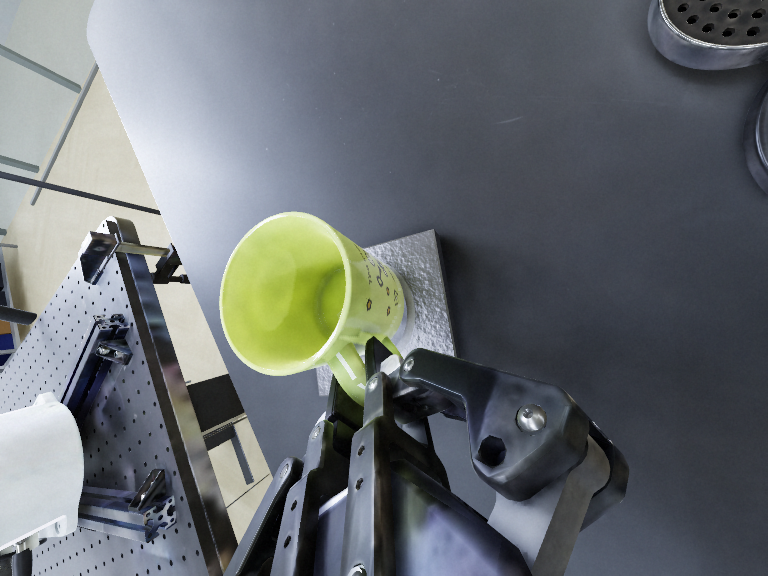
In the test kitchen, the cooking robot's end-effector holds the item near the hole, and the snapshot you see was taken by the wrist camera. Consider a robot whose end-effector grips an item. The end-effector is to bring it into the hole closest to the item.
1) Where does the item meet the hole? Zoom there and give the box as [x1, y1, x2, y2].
[230, 200, 430, 400]
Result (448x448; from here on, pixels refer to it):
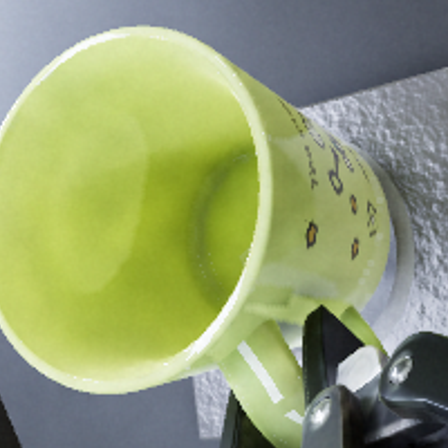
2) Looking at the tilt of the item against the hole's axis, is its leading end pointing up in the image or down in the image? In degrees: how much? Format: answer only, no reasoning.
down, 6°
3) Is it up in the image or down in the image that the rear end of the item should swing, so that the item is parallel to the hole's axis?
down
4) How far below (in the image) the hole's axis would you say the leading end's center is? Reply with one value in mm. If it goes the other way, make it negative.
-7.4
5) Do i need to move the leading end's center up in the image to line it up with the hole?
no
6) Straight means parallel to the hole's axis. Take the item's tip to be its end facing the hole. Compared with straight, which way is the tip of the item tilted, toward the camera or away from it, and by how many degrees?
Away from the camera, 3°
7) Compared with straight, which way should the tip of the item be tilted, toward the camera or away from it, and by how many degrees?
Toward the camera, 3°
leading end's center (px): [287, 234]
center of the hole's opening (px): [295, 252]
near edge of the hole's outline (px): [396, 244]
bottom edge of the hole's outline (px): [304, 360]
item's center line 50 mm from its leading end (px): [215, 221]
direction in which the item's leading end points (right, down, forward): [0.35, 0.14, 0.93]
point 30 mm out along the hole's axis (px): [255, 257]
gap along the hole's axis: 7.6 mm
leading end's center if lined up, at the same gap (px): [286, 253]
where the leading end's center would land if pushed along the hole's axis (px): [296, 233]
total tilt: 7°
